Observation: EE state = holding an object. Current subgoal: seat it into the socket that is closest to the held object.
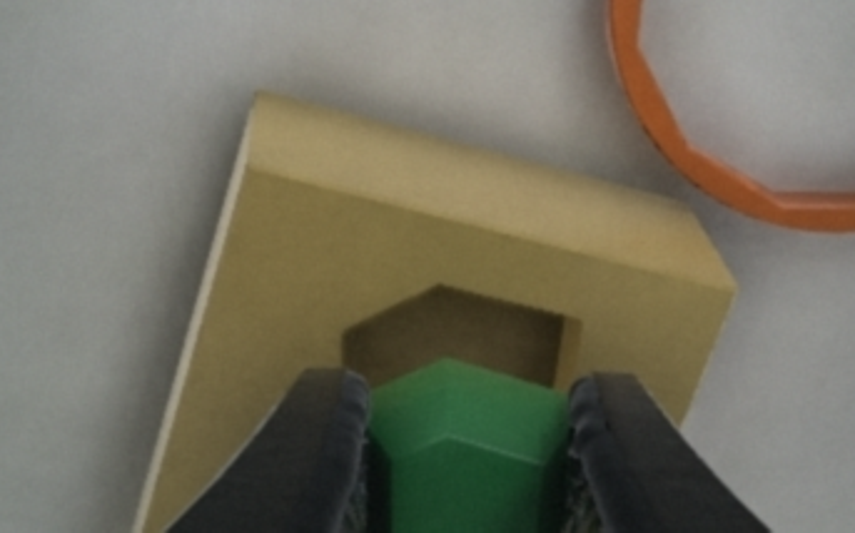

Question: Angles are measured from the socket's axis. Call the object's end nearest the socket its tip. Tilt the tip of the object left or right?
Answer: Left

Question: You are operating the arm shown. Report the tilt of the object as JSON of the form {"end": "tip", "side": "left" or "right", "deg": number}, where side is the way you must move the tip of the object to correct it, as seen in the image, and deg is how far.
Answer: {"end": "tip", "side": "left", "deg": 4}

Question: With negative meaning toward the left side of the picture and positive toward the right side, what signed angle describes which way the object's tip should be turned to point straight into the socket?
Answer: -4°

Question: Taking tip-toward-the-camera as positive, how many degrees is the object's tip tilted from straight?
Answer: -10 degrees

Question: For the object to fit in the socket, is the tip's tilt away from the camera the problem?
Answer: Yes
